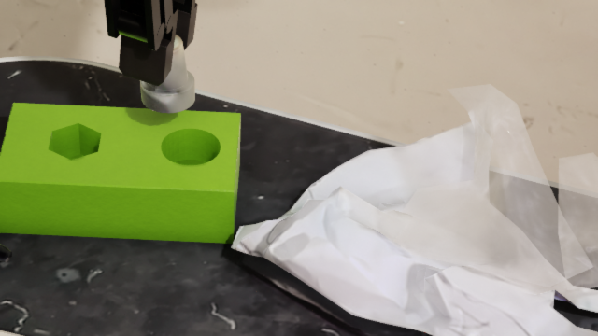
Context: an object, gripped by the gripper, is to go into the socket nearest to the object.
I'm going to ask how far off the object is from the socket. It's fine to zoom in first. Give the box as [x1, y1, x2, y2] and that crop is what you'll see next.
[90, 60, 260, 230]
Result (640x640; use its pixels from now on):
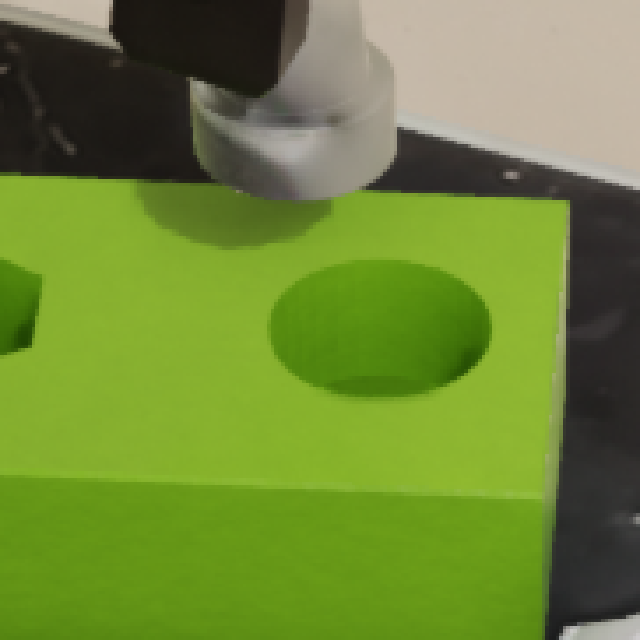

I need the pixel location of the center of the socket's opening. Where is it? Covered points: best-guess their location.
(380, 327)

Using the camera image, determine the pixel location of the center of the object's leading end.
(295, 147)

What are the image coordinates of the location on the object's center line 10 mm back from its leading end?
(295, 65)

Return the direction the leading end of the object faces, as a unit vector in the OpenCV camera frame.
[-0.05, 0.80, 0.60]

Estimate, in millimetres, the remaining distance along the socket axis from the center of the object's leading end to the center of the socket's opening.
20.8 mm

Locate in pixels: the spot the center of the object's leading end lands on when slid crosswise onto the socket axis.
(379, 170)

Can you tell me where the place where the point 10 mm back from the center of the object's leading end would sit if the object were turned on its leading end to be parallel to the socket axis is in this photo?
(294, 69)

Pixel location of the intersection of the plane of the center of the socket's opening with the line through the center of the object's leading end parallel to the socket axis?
(298, 304)

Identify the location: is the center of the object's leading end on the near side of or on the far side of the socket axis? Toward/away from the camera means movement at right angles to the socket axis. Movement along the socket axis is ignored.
Far side

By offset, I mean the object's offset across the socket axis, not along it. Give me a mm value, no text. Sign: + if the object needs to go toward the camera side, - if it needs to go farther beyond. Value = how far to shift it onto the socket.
3.9

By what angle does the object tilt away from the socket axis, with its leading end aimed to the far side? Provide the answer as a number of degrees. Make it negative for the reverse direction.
-4

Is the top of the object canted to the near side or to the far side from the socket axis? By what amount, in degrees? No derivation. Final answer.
4° to the far side

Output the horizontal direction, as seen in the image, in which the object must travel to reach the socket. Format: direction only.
right

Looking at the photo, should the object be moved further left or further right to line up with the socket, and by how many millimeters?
Further right, 8.4 mm
